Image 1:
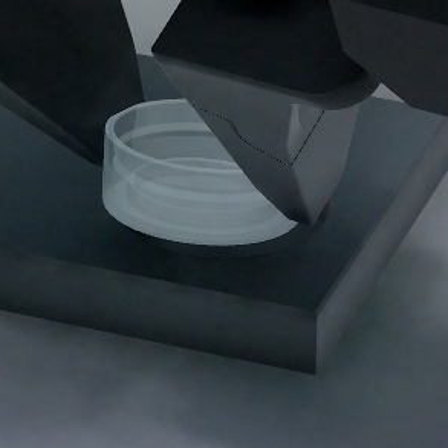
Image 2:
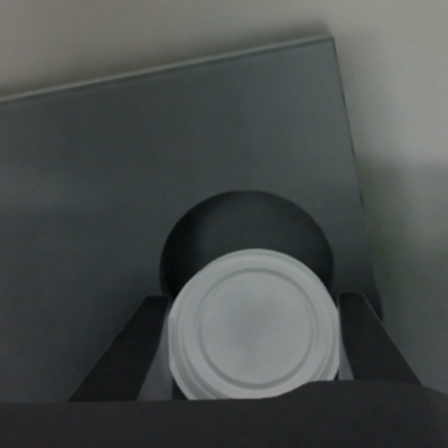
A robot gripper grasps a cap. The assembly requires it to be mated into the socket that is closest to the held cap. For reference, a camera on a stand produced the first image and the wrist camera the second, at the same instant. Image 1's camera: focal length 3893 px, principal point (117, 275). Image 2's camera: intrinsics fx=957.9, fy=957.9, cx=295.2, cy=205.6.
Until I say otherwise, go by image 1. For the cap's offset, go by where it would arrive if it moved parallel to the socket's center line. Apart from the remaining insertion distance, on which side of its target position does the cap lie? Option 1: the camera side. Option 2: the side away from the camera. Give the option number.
1
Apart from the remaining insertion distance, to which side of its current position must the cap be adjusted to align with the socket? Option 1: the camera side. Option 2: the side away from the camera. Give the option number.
2
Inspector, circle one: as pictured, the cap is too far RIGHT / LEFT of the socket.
Left
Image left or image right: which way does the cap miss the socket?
Image left
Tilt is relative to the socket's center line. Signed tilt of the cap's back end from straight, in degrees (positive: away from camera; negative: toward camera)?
+9.3°
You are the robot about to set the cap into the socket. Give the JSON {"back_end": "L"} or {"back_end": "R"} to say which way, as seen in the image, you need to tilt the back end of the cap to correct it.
{"back_end": "L"}
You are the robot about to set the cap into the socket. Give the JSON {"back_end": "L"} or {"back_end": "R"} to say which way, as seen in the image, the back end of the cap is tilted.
{"back_end": "R"}
